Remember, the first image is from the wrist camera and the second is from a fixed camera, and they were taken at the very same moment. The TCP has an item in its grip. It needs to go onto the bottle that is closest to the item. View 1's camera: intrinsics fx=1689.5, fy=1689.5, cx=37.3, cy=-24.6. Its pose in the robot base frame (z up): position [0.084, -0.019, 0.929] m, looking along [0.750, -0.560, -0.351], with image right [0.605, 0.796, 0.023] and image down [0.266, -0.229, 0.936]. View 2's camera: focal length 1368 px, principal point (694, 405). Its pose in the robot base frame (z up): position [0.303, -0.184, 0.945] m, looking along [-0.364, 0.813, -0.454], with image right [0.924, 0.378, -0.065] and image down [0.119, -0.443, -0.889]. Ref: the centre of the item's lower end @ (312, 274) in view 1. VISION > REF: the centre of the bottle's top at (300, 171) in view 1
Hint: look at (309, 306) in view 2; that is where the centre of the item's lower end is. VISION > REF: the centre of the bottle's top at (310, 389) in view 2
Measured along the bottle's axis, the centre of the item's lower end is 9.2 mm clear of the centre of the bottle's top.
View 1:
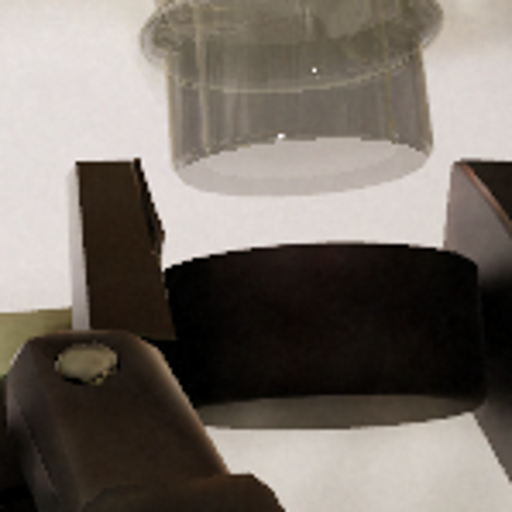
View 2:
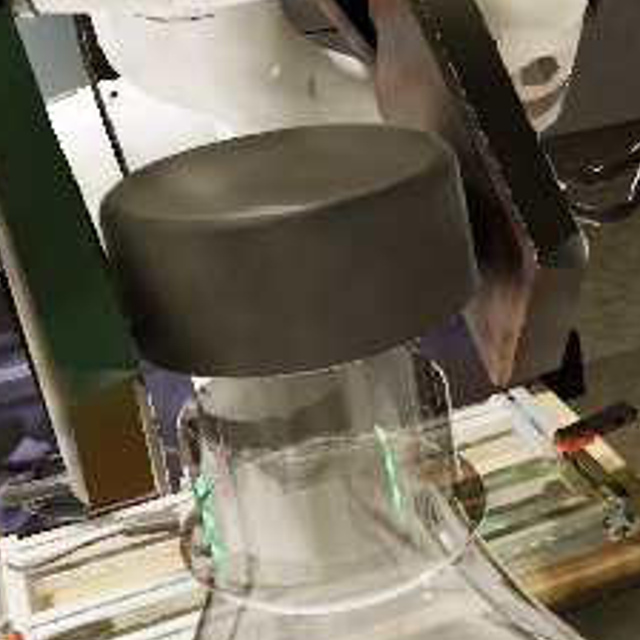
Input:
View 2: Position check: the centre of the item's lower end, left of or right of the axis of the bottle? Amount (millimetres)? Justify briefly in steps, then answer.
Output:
Leading end at (309, 306), bottle at (310, 389)
Gap along the axis ≈ 9.2 mm
Pushed straight on, it lands at (329, 398)
Its miss has a component of 16.3 px right
Scale that way ≈ 11.18 px/mm
Offset = 16.3 / 11.18 = 1.5 mm
Answer: right, 1.5 mm
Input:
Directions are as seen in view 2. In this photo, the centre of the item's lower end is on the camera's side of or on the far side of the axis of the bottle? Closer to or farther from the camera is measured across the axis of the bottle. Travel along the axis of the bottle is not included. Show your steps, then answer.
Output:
View 2: leading end at (309, 306), bottle at (310, 389)
View 1: leading end at (312, 274), bottle at (300, 171)
Let g be the gap along the axis, d the offset away from view 2's camera, and s the offset to the right in view 2
s ≈ 1.5 mm
In view 2 it looks 7.3 mm out along the axis: 0.91 g + 0.41 d = 7.3
In view 1 it looks 9.7 mm out along the axis: 0.97 g - 0.22 d + 0.08 s = 9.7
Solving: g = 9.3 mm, d = -2.7 mm
Answer: camera's side
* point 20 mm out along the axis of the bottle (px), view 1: (317, 388)
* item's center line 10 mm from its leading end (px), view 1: (320, 383)
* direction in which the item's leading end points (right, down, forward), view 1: [-0.01, -0.93, 0.36]
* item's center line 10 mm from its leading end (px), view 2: (285, 198)
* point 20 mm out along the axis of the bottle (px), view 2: (266, 183)
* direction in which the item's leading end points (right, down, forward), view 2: [0.08, 0.89, 0.45]
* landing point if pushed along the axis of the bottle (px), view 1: (305, 179)
